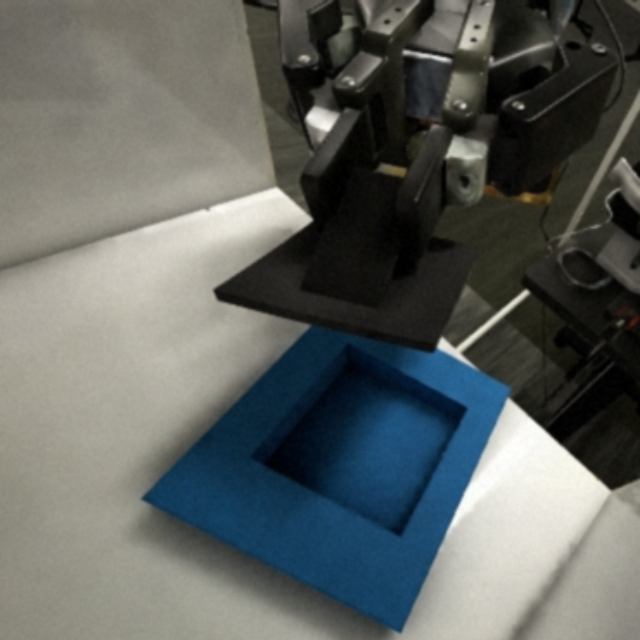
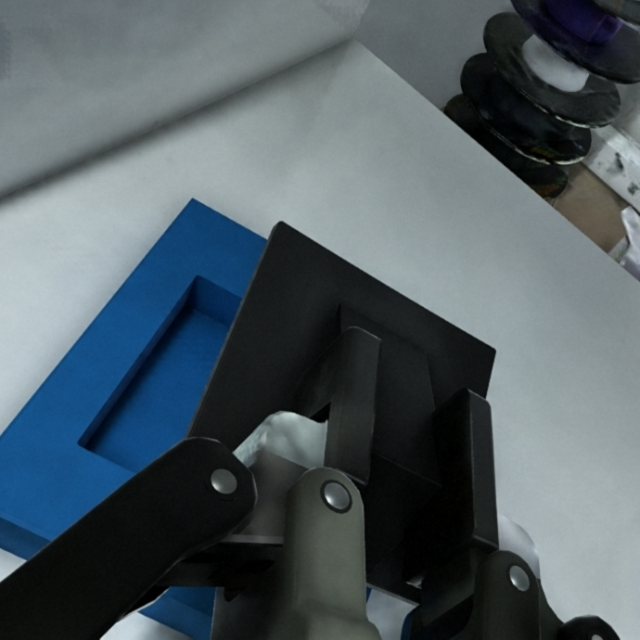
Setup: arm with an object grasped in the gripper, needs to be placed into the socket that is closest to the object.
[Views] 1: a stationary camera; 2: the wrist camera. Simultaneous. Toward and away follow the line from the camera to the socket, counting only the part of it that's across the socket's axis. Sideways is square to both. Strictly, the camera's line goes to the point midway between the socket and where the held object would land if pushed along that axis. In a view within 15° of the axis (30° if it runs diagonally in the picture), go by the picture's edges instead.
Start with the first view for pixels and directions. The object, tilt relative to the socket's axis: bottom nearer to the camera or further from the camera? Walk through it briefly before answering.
If it were straight, the object would be seen about 47° from end-on
It's seen about 62° from end-on
Its upper end leans 62 - 47 = 15° further from the camera, so its bottom points nearer to the camera
Answer: nearer
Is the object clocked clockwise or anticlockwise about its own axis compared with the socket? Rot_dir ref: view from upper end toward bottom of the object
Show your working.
Across its bottom, its midline runs from (282, 256) to (460, 298)
Matched to the socket, that would run from (290, 250) to (456, 305)
So it's rolled about 9° anticlockwise
Answer: anticlockwise
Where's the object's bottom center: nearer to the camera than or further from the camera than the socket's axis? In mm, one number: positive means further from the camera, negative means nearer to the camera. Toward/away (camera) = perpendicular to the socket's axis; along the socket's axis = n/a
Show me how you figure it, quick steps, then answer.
The first view: bottom at (370, 276), socket at (371, 429)
The second view: bottom at (349, 415), socket at (248, 405)
Let g be the gap along the axis, d the offset away from the first view's camera, and s the offset to the right in the first view
s ≈ -5.1 mm
In the first view it looks 53.4 mm out along the axis: 0.41 g + 0.91 d + 0.03 s = 53.4
In the second view it looks 8.8 mm out along the axis: 0.56 g - 0.73 d - 0.4 s = 8.8
Solving: g = 55.9 mm, d = 33.6 mm
Answer: 33.6
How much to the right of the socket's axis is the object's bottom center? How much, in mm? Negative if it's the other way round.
-5.1
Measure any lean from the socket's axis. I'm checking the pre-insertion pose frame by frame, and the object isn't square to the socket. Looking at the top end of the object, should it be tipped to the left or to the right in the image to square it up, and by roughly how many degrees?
To the right, about 7°
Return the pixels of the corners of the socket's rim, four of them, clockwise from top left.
(348, 342), (468, 407), (400, 537), (249, 457)
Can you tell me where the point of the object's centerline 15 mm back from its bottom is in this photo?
(366, 232)
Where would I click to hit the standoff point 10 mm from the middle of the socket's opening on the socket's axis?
(372, 419)
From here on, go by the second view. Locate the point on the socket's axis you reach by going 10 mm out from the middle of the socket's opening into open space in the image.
(258, 387)
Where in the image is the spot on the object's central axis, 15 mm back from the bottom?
(384, 398)
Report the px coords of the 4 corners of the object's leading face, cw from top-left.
(271, 226), (486, 354), (431, 614), (155, 501)
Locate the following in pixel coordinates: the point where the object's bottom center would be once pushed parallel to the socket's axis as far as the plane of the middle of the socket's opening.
(272, 514)
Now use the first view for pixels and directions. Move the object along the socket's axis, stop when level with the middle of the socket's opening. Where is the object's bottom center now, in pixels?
(365, 365)
